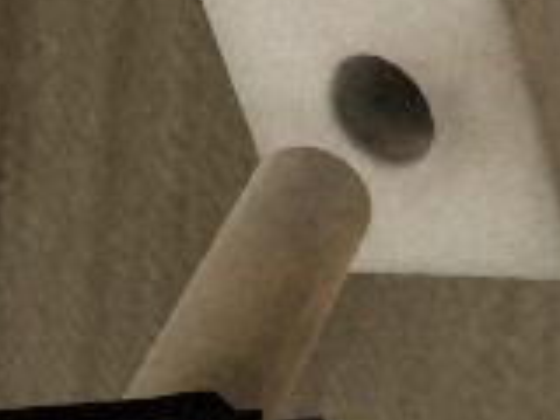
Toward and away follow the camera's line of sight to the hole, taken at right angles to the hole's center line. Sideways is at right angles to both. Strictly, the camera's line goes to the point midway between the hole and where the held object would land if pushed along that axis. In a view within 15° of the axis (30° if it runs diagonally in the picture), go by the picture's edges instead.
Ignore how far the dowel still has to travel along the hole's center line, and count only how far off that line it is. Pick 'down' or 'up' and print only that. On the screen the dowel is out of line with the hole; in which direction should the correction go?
up

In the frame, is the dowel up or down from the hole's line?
It's down from the line in the frame.

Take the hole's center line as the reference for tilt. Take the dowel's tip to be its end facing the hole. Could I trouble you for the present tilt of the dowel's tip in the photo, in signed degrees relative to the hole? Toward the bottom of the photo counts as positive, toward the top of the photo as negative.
-13°

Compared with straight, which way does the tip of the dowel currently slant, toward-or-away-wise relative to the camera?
Away from the camera
